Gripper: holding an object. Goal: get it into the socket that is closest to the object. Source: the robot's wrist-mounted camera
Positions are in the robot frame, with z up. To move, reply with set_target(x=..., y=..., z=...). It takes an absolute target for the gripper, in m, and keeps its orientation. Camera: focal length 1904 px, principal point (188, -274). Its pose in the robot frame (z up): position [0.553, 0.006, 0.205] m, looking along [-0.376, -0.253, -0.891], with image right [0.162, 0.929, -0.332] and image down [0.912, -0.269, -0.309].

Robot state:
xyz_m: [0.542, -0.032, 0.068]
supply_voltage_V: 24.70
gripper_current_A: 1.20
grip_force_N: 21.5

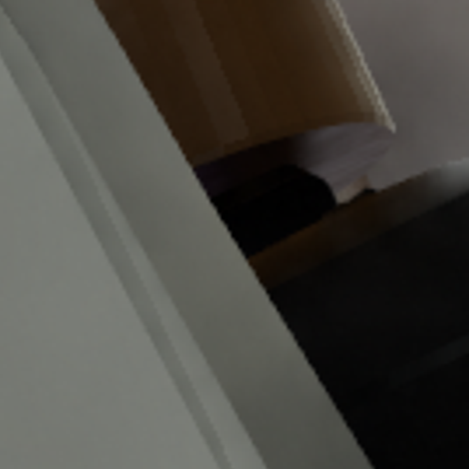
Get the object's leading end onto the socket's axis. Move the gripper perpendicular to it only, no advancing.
set_target(x=0.543, y=-0.036, z=0.067)
